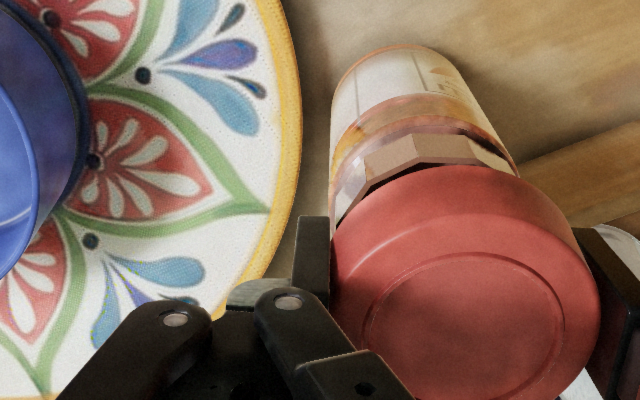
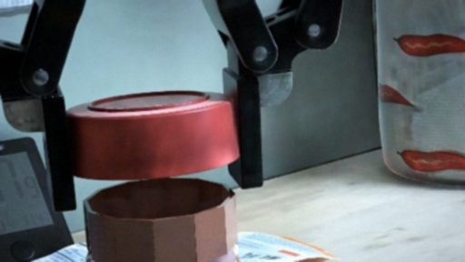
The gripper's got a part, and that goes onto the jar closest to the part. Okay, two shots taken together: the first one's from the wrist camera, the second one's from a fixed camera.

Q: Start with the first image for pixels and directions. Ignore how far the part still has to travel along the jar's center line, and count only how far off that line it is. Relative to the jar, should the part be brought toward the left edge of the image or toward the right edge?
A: It should be brought toward the left edge.

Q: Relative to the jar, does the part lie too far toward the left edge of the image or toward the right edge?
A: It lies too far toward the right edge.

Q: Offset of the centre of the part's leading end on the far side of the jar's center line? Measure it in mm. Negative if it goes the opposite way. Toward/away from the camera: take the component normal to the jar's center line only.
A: 0.6

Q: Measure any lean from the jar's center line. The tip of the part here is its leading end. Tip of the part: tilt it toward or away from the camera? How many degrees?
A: Away, 4°

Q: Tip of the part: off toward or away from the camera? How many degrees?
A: Toward, 4°
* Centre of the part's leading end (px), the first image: (448, 279)
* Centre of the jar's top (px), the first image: (437, 253)
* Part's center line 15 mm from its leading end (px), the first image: (459, 321)
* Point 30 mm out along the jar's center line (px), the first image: (458, 324)
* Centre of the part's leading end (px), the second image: (153, 162)
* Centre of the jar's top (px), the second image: (159, 196)
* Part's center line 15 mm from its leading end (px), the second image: (149, 116)
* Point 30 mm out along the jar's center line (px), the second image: (152, 107)
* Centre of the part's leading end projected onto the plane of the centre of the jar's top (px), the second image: (156, 196)
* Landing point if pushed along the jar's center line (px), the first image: (440, 254)

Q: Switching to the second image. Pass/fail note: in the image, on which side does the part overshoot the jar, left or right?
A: Left
